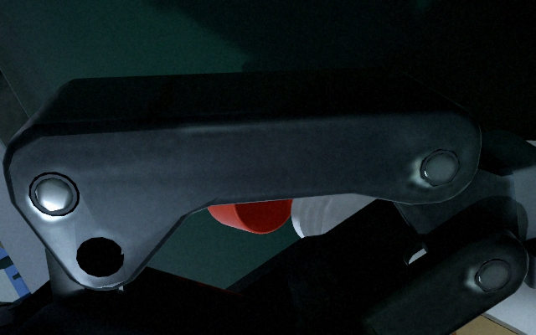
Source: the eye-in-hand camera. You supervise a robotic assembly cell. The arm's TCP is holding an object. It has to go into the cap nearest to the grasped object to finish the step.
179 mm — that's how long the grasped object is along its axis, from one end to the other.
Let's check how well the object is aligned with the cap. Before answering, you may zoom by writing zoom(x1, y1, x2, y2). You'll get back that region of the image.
zoom(190, 100, 400, 310)
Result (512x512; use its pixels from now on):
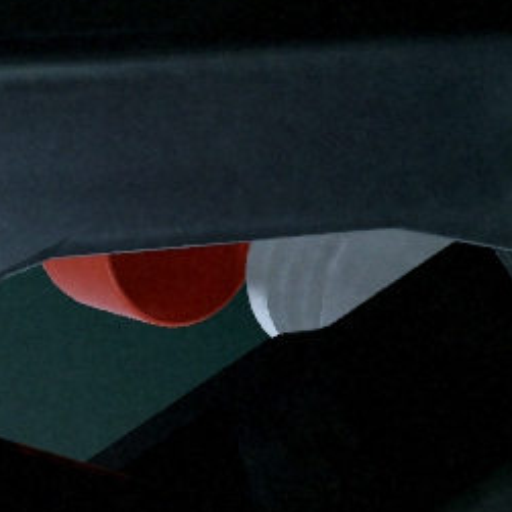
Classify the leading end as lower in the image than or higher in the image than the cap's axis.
lower
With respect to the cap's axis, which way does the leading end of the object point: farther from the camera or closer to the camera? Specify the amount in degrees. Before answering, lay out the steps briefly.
Leading end at (312, 254)
10 mm back along its center line: (362, 275)
If it were straight, that would be at (368, 265)
The difference has a component of 3.4 px closer to the camera
At about 5.35 px/mm, that's 3.4 / 5.35 = 0.6 mm
Its tail end leans asin(0.6 / 10) = 3° that way, so its leading end points farther from the camera
Answer: 3° farther
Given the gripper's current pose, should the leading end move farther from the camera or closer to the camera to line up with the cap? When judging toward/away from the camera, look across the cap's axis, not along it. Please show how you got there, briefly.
Leading end at (312, 254), cap at (187, 221)
Gap along the axis ≈ 15.3 mm
Pushed straight in, it lands at (235, 240)
Its miss has a component of 50.5 px farther from the camera
Scale that way ≈ 5.42 px/mm
Offset = 50.5 / 5.42 = 9.3 mm
Answer: closer
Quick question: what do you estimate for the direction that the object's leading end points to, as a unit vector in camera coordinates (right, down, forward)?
[-0.56, -0.21, 0.80]
